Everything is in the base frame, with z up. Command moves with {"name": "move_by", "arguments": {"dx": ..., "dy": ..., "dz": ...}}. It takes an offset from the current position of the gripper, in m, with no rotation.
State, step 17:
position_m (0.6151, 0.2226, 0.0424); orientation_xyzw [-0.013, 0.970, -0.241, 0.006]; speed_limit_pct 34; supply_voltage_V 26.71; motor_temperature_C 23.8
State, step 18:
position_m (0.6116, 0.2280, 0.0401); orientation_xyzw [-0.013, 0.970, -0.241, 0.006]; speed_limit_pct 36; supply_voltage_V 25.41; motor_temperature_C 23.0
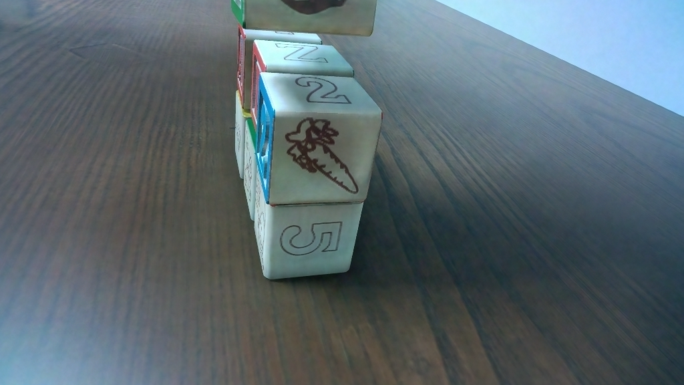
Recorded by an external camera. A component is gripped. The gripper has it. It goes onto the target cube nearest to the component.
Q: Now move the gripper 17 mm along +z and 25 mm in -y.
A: {"name": "move_by", "arguments": {"dx": 0.0000, "dy": -0.0250, "dz": 0.0170}}
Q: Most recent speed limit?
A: 36%
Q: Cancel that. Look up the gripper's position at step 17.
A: (0.6151, 0.2226, 0.0424)
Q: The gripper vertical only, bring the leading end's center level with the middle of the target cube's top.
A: {"name": "move_by", "arguments": {"dx": 0.0000, "dy": 0.0000, "dz": -0.0171}}
